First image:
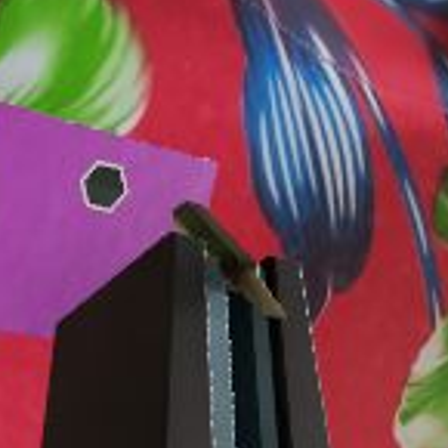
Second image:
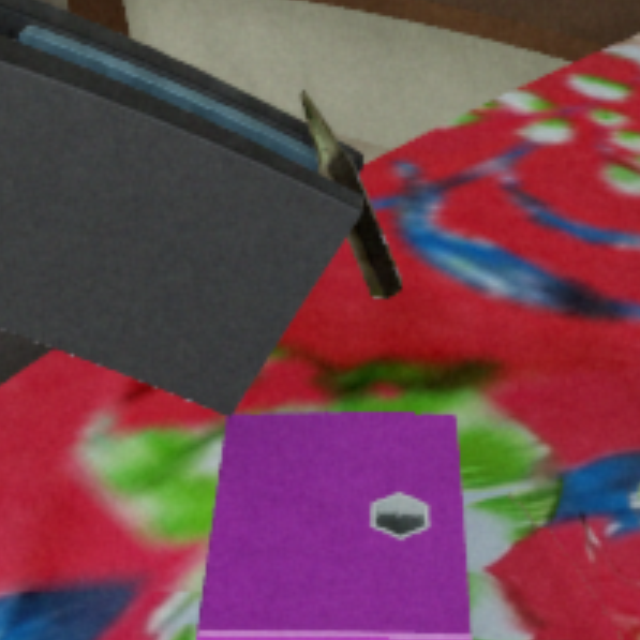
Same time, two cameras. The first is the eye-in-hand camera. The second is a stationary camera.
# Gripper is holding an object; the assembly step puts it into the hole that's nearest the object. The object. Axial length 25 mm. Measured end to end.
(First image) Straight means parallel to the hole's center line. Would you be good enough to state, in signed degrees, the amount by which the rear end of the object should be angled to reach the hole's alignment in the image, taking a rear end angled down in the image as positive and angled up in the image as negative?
-18°
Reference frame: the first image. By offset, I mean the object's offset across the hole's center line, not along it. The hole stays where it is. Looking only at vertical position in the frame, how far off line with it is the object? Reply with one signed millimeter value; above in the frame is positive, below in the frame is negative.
-1.1 mm
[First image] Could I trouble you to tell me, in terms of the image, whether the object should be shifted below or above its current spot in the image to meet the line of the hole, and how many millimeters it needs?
Above, 1.1 mm
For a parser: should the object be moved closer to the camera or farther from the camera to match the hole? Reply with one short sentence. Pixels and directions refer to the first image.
It should be moved farther from the camera.
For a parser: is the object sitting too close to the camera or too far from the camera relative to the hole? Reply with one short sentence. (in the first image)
It is too close to the camera.
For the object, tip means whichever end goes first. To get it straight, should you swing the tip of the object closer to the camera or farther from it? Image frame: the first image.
closer
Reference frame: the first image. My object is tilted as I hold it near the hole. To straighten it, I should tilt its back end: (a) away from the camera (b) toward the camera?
a
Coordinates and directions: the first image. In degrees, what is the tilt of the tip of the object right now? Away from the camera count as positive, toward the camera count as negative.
+6°
